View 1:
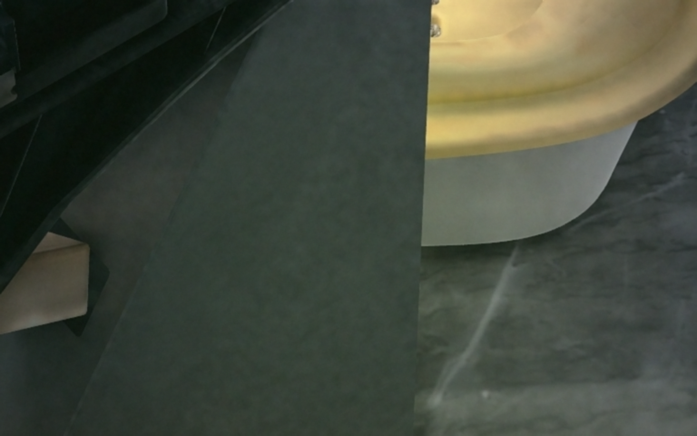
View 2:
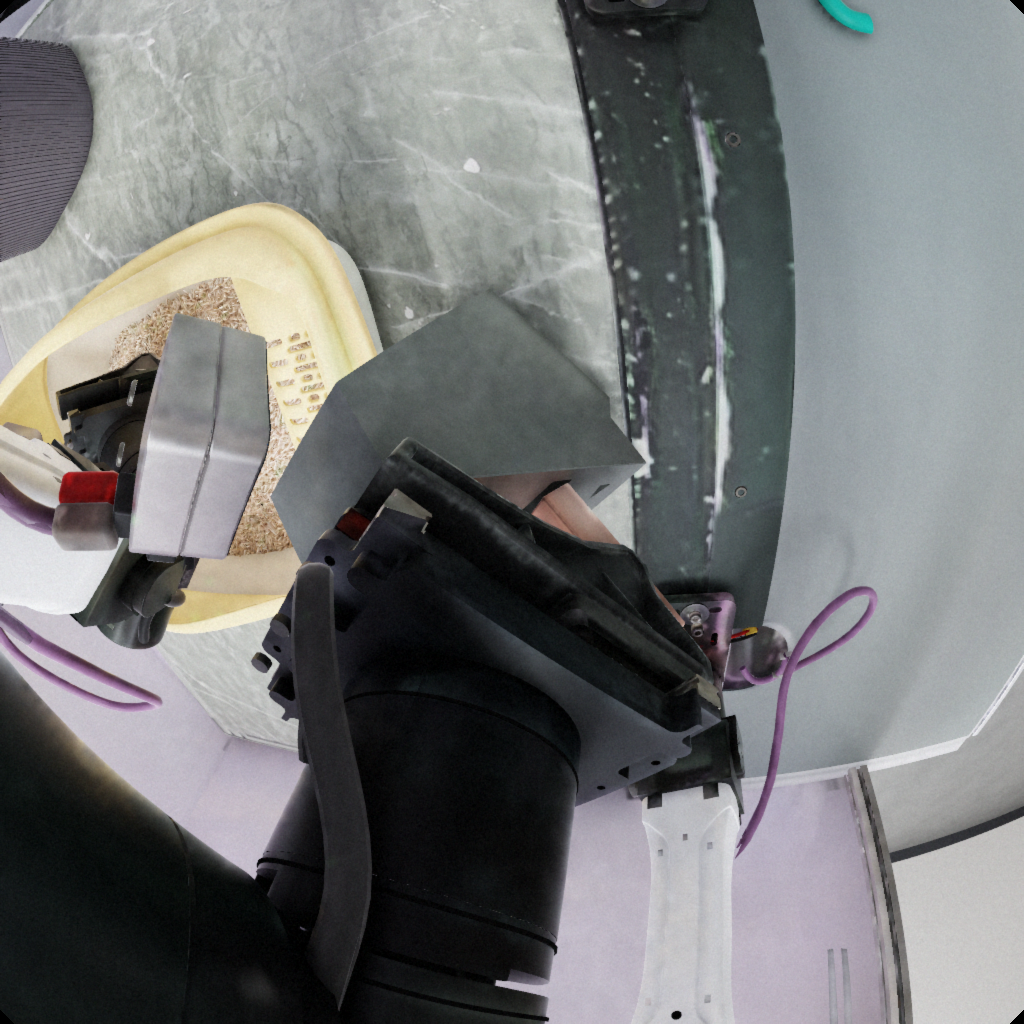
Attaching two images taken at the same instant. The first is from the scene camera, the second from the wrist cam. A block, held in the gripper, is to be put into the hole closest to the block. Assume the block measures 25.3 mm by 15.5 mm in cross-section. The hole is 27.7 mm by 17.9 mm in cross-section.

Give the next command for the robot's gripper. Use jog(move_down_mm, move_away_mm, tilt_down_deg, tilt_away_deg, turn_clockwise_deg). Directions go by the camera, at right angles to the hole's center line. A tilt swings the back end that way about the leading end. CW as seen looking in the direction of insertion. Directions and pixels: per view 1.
jog(0.0, -0.3, -5, 0, 25)
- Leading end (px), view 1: (49, 266)
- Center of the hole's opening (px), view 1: (57, 265)
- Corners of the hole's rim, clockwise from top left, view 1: (36, 192), (111, 271), (79, 339), (7, 259)
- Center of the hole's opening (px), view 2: (540, 500)
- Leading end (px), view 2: (543, 505)
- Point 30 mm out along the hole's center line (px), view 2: (581, 558)
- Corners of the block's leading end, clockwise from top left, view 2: (542, 496), (568, 481), (544, 512), (520, 527)
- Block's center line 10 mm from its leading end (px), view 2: (558, 523)
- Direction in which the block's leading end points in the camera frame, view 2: [-0.62, -0.75, 0.22]
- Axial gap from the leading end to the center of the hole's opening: 2 mm
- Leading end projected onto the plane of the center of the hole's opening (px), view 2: (540, 501)
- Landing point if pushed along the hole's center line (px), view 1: (57, 265)
